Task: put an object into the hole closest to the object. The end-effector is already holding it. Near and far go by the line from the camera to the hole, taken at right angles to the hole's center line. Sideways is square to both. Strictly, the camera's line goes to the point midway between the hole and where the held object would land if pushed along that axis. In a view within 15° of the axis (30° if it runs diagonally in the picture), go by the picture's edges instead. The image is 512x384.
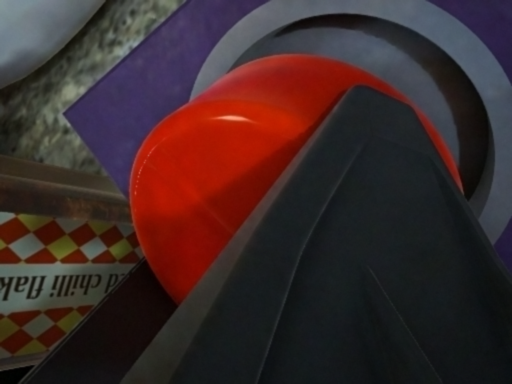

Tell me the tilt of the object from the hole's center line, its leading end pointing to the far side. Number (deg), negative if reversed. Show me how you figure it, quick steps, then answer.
If it were straight, the object would be seen about 28° from end-on
It's seen about 39° from end-on
Its rear end leans 39 - 28 = 11° to the far side, so its leading end points to the near side
Final answer: -11

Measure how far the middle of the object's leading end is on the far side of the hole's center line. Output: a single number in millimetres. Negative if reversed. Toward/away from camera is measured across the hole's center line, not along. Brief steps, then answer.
Leading end at (310, 197), hole at (336, 165)
Gap along the axis ≈ 6.6 mm
Pushed straight in, it lands at (317, 184)
Its miss has a component of 26.3 px to the far side
Scale that way ≈ 4.45 px/mm
Offset = 26.3 / 4.45 = 5.9 mm
Final answer: 5.9

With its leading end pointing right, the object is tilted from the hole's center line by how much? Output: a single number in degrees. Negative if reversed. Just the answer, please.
5
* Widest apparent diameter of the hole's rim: 292 px
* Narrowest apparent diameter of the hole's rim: 270 px
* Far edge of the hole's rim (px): (279, 266)
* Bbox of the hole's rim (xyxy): [205, 14, 494, 286]
